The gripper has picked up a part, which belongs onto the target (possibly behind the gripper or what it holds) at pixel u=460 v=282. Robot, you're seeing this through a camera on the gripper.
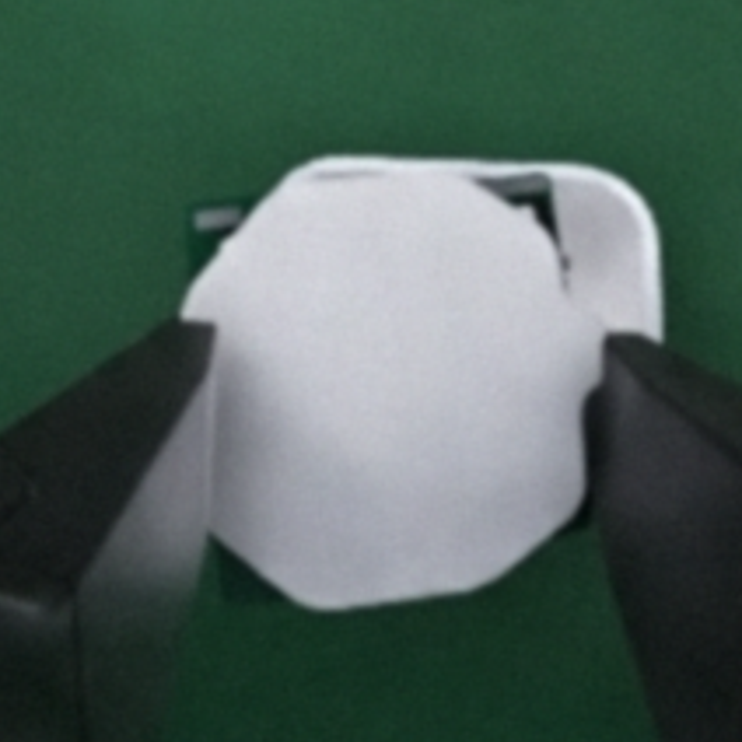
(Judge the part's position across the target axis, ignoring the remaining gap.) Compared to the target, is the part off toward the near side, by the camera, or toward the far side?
Toward the near side, 14.1 mm.
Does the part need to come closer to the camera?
No.
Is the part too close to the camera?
Yes.
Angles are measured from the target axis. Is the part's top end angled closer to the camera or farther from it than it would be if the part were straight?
It's angled closer to the camera.
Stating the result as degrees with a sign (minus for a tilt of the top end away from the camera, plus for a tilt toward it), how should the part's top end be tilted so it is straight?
-11°
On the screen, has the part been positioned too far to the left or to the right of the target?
It has been positioned too far to the left.
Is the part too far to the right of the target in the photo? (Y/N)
N
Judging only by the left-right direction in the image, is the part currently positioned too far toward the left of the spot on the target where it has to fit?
Yes
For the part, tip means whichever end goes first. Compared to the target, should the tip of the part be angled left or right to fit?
Right.
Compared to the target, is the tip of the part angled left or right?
Left.
